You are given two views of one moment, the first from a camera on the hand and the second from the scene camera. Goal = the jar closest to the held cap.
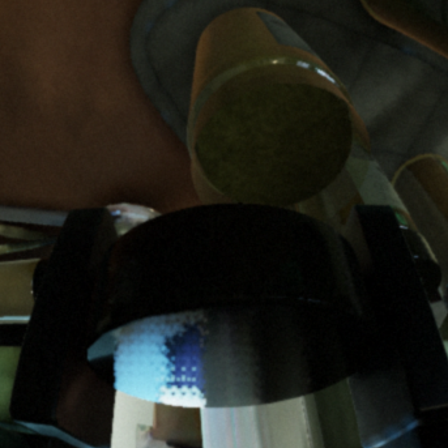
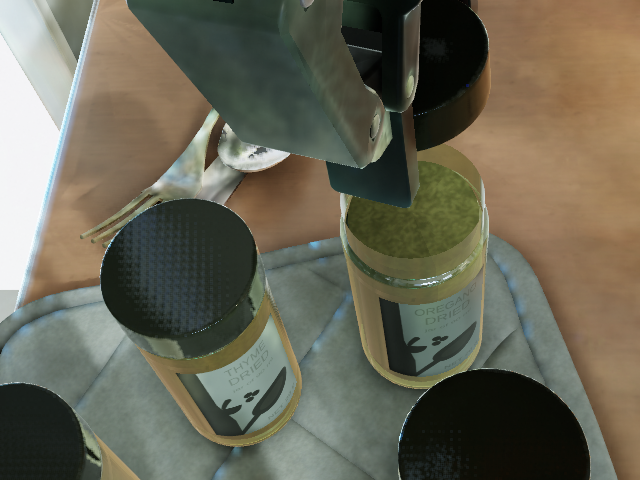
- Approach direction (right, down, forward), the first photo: [-0.11, -0.71, 0.69]
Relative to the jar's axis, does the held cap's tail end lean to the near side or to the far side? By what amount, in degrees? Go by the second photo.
Far side, 2°
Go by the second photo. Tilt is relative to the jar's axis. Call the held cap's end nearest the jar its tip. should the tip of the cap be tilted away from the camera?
yes
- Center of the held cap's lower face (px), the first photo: (228, 297)
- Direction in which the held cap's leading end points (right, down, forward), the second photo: [0.18, 0.55, 0.82]
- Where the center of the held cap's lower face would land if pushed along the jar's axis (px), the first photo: (221, 168)
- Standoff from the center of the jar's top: 37.4 mm
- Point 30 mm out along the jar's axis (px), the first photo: (303, 238)
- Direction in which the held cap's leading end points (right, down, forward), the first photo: [-0.10, -0.76, 0.64]
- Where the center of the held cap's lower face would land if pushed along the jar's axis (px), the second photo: (410, 172)
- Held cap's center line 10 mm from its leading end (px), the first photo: (232, 352)
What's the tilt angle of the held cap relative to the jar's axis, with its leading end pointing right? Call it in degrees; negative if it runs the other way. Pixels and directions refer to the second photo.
3
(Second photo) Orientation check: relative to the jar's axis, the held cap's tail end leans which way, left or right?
Left
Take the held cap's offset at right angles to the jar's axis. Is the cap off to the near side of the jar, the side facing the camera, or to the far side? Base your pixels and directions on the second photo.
far
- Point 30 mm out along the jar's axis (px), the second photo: (408, 149)
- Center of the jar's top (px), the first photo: (277, 148)
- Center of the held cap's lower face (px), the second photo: (404, 87)
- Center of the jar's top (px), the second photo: (412, 213)
